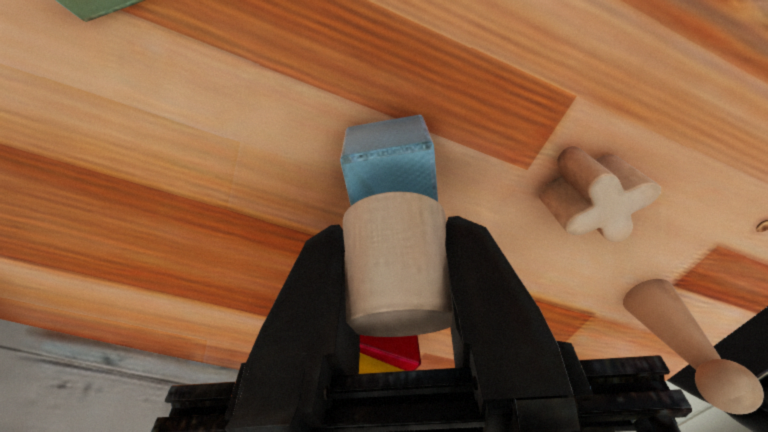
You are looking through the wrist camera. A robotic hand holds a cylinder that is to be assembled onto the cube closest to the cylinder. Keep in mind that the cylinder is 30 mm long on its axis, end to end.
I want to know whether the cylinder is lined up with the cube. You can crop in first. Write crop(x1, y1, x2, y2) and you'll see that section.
crop(250, 50, 520, 320)
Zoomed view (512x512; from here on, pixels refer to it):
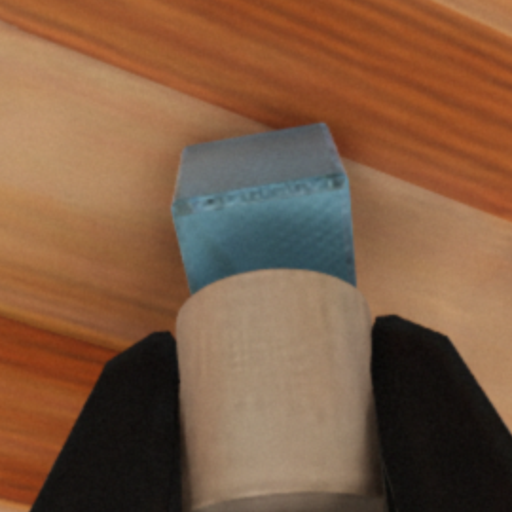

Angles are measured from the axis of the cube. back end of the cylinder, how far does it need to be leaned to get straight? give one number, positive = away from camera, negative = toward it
-27°
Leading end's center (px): (272, 319)
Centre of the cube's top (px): (271, 275)
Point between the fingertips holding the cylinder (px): (280, 379)
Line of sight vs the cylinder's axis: 61°
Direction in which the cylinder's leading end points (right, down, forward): [-0.05, -0.87, 0.49]
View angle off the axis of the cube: 30°
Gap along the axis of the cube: 14.2 mm
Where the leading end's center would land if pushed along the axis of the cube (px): (267, 273)
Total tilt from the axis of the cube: 27°
